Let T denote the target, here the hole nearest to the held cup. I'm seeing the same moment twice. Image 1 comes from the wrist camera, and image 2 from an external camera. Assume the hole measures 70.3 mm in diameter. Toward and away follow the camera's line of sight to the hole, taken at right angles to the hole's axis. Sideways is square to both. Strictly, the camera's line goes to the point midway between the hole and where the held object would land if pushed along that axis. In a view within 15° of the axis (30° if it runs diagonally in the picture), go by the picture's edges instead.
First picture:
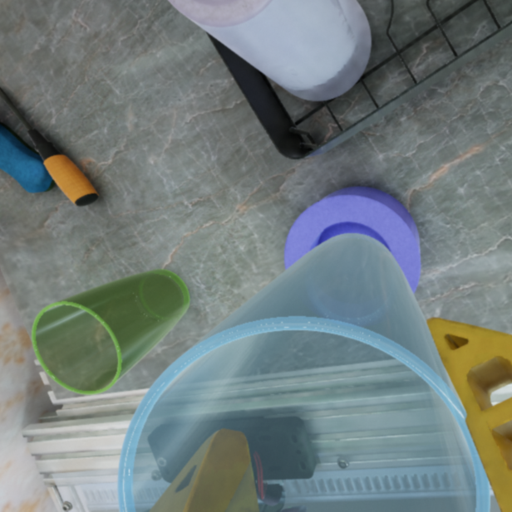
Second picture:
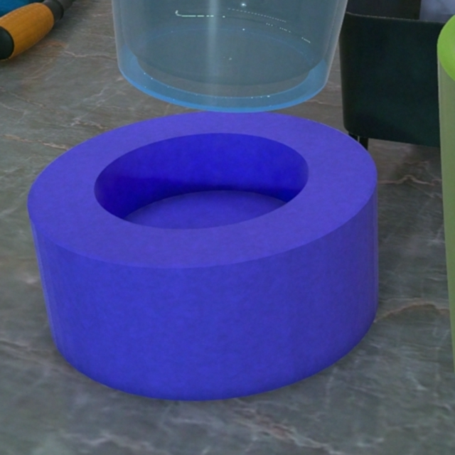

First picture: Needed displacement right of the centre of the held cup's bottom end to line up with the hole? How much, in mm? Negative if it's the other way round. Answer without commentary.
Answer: -6.7
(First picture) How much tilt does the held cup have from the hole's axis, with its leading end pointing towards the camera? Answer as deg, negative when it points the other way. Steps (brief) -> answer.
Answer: If it were straight, the held cup would be seen about 28° from end-on
It's seen about 20° from end-on
Its tail end leans 28 - 20 = 8° towards the camera, so its leading end points away from the camera
So: -8
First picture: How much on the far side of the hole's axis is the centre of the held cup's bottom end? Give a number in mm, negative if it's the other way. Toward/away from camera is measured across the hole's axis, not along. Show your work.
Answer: The first picture: leading end at (352, 278), hole at (350, 263)
The second picture: leading end at (222, 69), hole at (201, 177)
Let g be the gap along the axis, d the offset away from the first picture's camera, and s the offset to the right in the first picture
s ≈ 6.7 mm
In the first picture it looks 8.1 mm out along the axis: 0.43 g + 0.9 d - 0.03 s = 8.1
In the second picture it looks 31.9 mm out along the axis: 0.9 g - 0.03 d - 0.43 s = 31.9
Solving: g = 38.3 mm, d = -9.1 mm
So: -9.1
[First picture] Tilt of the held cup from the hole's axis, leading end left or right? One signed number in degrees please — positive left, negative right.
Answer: 4
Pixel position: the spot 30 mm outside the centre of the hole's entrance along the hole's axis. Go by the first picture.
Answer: (341, 280)
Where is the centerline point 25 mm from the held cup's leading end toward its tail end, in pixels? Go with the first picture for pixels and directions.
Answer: (349, 293)
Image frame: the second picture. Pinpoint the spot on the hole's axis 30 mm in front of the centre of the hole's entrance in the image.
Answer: (192, 90)
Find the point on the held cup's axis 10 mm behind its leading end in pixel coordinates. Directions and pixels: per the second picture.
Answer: (225, 38)
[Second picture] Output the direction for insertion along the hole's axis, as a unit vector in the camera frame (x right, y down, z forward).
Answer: [0.08, 0.88, 0.48]
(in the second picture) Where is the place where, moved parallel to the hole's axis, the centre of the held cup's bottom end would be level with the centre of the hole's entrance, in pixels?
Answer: (232, 182)
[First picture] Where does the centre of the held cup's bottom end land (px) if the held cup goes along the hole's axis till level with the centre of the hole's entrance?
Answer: (362, 257)
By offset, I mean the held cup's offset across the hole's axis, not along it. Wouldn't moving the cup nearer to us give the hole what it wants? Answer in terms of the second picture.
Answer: No
